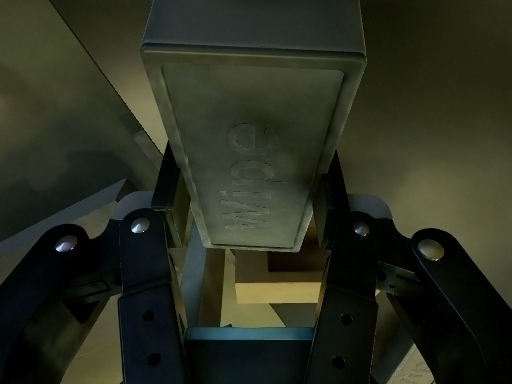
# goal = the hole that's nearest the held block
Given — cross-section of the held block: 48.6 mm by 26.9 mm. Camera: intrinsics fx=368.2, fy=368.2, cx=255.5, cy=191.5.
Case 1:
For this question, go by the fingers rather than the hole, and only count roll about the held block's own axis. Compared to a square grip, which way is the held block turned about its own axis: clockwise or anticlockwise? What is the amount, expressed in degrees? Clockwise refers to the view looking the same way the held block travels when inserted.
2.7° clockwise
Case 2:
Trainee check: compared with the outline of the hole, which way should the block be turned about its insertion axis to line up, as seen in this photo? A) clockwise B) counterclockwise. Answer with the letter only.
B
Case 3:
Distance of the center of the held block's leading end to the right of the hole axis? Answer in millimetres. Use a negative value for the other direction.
-33.1
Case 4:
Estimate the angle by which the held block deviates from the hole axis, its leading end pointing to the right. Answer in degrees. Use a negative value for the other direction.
-1.4
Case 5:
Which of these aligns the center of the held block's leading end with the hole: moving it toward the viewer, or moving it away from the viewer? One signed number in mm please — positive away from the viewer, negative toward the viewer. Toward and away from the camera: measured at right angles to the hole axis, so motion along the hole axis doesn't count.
7.2
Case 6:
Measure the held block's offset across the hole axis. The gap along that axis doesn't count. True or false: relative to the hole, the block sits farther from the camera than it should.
False
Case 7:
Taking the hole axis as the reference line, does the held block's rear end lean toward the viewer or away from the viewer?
toward
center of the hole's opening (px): (309, 248)
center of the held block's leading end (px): (252, 226)
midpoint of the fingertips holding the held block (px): (252, 149)
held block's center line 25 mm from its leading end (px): (252, 205)
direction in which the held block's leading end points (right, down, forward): [-0.01, 0.47, 0.88]
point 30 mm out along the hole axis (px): (316, 226)
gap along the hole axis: 32.6 mm
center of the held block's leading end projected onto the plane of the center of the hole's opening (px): (252, 250)
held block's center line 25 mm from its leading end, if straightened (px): (252, 202)
